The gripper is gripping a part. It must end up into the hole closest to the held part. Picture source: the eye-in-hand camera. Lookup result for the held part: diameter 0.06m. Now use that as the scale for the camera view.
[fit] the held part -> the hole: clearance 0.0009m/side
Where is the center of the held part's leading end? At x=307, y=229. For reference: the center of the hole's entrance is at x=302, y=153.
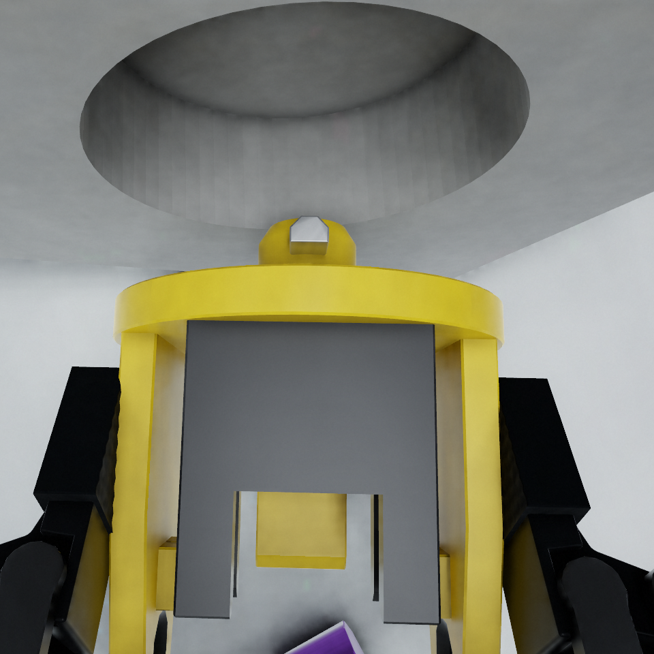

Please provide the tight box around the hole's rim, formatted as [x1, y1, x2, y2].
[81, 3, 530, 229]
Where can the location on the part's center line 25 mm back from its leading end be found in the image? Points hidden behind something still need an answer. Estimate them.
x=305, y=380
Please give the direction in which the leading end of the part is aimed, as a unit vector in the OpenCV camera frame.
[0.02, -0.99, 0.17]
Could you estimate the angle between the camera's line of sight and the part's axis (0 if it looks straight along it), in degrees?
71°
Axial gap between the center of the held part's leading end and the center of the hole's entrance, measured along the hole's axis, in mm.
6.5 mm
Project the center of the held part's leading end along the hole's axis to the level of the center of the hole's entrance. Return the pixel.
x=305, y=193
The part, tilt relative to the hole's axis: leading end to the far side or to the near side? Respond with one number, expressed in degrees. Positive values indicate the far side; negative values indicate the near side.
-2
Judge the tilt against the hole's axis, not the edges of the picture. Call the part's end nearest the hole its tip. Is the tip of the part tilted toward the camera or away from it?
toward
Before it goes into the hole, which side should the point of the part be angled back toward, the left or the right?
It should be angled back toward the left.
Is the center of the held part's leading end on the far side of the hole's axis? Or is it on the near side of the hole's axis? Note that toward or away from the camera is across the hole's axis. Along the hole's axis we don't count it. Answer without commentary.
Far side
